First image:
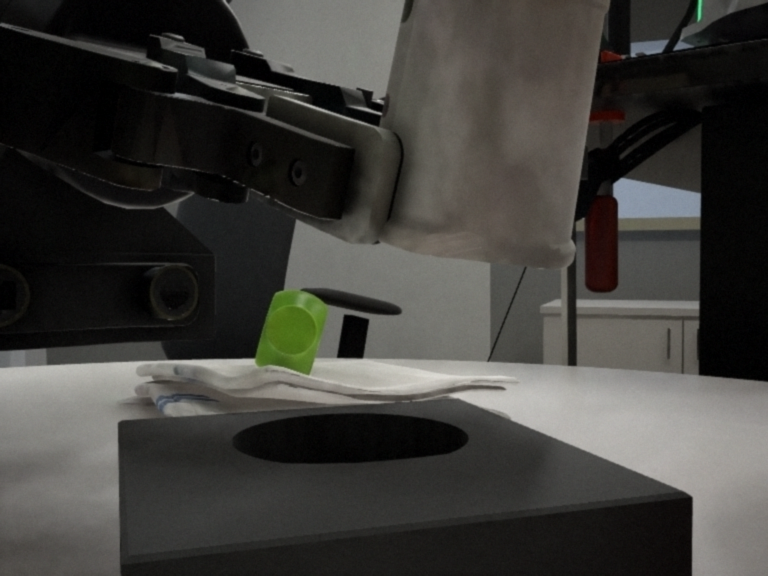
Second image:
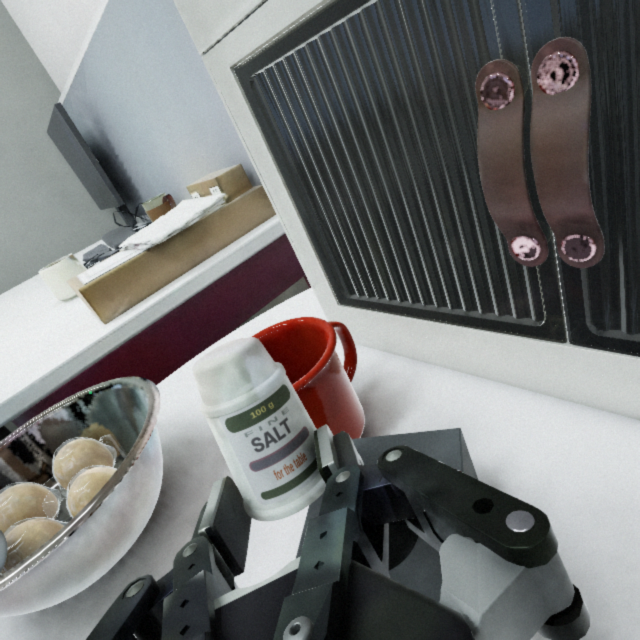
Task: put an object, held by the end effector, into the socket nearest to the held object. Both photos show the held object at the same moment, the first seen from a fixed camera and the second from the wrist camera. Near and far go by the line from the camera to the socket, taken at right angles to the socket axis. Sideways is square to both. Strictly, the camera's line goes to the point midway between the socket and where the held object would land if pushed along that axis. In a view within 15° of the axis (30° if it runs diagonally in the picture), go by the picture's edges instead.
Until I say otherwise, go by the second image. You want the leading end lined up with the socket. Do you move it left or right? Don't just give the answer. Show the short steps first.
Leading end at (291, 483), socket at (372, 523)
Gap along the axis ≈ 37.1 mm
Pushed straight in, it lands at (324, 530)
Its miss has a component of 44.5 px left
Scale that way ≈ 2.15 px/mm
Offset = 44.5 / 2.15 = 20.7 mm
=> right

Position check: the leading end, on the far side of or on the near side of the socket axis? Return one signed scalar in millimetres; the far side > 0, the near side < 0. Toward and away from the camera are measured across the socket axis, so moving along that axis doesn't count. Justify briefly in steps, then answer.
The second image: leading end at (291, 483), socket at (372, 523)
The first image: leading end at (462, 243), socket at (350, 436)
Let g be the gap along the axis, d the offset away from the second image's camera, and s the offset to the right in the second image
s ≈ -20.7 mm
In the second image it looks 31.6 mm out along the axis: 0.59 g + 0.81 d + 0.07 s = 31.6
In the first image it looks 38.3 mm out along the axis: 0.98 g - 0.12 d - 0.18 s = 38.3
Solving: g = 37.0 mm, d = 13.9 mm
=> 13.9

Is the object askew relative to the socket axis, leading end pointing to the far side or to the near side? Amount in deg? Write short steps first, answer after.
Leading end at (291, 483)
50 mm back along its center line: (241, 387)
If it were straight, that would be at (237, 404)
The difference has a component of 16.7 px to the far side
At about 1.29 px/mm, that's 16.7 / 1.29 = 12.9 mm
Its top leans asin(12.9 / 50) = 15° that way, so its leading end points to the near side
=> near side, 15°
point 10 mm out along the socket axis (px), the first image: (350, 384)
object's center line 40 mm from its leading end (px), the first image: (502, 42)
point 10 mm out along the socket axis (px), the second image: (365, 511)
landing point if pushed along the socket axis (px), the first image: (462, 424)

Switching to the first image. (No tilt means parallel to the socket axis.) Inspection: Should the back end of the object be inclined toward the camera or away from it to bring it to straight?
The back end should be inclined 12° away from the camera.

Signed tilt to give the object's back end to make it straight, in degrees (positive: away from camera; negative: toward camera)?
+12°

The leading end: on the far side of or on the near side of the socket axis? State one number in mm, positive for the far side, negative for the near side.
11.1

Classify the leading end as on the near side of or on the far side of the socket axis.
far side
